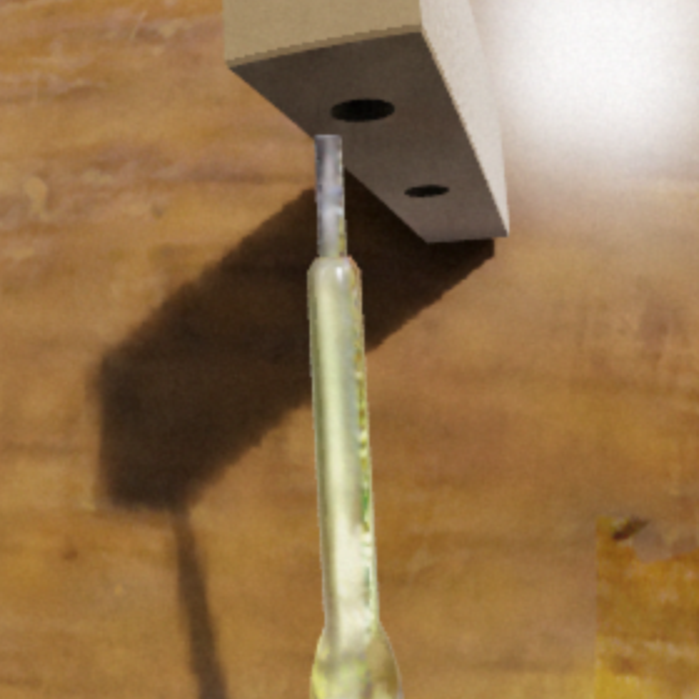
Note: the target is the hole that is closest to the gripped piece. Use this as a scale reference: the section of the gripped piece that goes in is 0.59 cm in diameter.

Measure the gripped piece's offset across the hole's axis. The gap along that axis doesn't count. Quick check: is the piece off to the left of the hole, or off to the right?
It's off to the left.

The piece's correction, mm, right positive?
4 mm

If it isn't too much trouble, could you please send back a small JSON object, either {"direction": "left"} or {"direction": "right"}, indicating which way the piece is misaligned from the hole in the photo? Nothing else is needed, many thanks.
{"direction": "left"}

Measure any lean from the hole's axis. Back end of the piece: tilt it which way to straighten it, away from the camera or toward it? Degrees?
Toward the camera, 8°

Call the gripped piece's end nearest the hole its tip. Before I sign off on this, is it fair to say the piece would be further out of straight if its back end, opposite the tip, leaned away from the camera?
Yes

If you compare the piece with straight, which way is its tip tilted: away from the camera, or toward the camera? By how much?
Toward the camera, 8 degrees

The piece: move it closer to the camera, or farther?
Closer

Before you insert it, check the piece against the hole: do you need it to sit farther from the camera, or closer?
Closer
